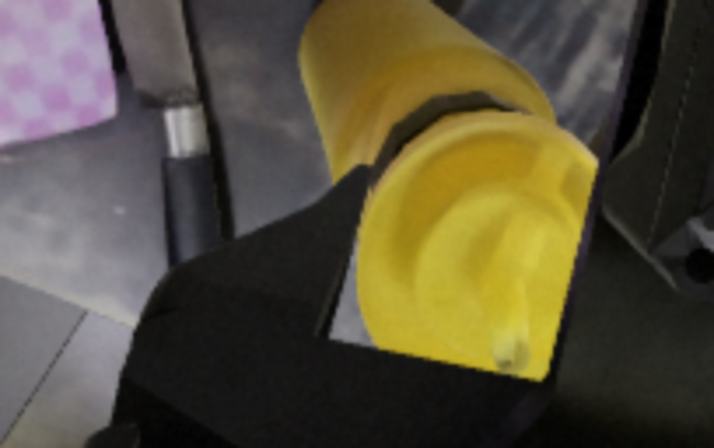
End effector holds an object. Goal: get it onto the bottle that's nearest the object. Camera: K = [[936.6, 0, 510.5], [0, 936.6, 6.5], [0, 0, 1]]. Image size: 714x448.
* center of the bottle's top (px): (477, 201)
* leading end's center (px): (490, 241)
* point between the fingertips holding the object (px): (496, 220)
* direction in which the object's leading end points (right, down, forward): [-0.09, -0.09, 0.99]
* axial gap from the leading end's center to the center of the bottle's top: 35.6 mm
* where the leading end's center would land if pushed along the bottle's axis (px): (454, 185)
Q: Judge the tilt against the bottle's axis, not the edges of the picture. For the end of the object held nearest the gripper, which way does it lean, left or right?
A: left
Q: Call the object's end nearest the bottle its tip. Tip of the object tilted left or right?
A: Right
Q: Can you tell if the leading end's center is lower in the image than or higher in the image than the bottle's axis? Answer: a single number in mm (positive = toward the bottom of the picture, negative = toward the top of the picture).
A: -4.9
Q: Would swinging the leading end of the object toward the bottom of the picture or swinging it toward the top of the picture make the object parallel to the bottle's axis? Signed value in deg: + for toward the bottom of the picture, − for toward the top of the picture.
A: -4
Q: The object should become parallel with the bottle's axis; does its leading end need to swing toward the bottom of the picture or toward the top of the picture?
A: up
